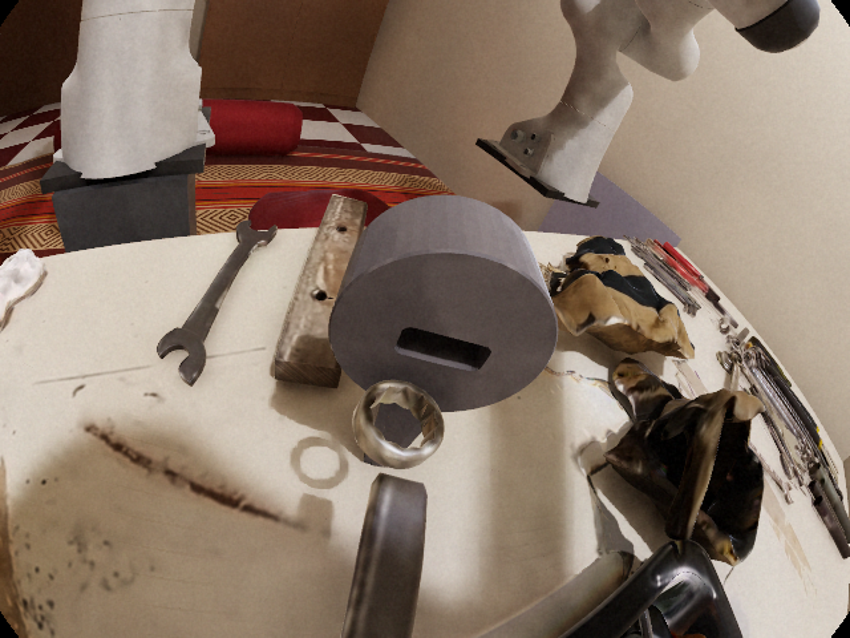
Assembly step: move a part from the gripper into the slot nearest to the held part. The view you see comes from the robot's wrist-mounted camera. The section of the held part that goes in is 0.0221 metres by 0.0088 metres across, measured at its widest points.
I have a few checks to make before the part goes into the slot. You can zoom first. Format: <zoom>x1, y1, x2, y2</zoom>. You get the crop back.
<zoom>190, 208, 620, 638</zoom>
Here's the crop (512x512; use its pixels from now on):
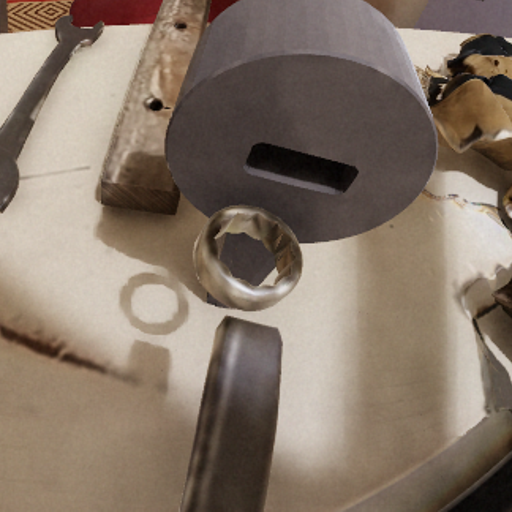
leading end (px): (256, 215)
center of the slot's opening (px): (301, 170)
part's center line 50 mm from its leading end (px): (212, 448)
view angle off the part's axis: 55°
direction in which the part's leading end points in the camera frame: [0.12, -0.67, 0.73]
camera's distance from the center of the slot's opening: 9.0 cm
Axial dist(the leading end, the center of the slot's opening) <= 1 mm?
no
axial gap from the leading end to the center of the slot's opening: 5 mm
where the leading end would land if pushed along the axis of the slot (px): (257, 196)
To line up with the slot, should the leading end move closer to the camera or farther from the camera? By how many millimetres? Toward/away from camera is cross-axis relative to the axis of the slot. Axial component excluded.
closer, 9 mm
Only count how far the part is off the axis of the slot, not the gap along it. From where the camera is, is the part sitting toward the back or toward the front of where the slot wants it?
back
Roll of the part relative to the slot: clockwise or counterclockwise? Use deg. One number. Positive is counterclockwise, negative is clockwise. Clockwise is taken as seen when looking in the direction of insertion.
-5
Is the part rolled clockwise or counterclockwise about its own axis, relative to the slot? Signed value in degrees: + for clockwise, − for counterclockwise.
5
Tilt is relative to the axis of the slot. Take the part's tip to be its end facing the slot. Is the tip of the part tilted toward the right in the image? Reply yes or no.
yes
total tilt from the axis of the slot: 5°
